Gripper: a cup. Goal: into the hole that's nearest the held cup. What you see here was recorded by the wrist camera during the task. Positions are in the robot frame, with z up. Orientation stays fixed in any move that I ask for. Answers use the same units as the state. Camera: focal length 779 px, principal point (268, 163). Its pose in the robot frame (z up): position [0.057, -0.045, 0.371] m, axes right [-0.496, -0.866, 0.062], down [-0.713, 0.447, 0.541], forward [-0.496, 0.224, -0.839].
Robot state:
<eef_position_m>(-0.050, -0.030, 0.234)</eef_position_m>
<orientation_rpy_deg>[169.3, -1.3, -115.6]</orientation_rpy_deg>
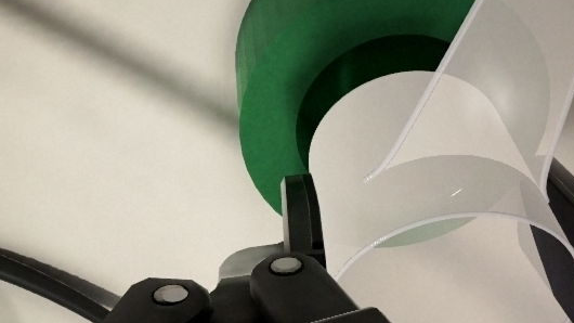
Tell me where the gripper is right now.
(-0.050, -0.030, 0.234)
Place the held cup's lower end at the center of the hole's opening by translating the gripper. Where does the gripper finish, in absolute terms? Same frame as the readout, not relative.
(-0.048, -0.030, 0.229)
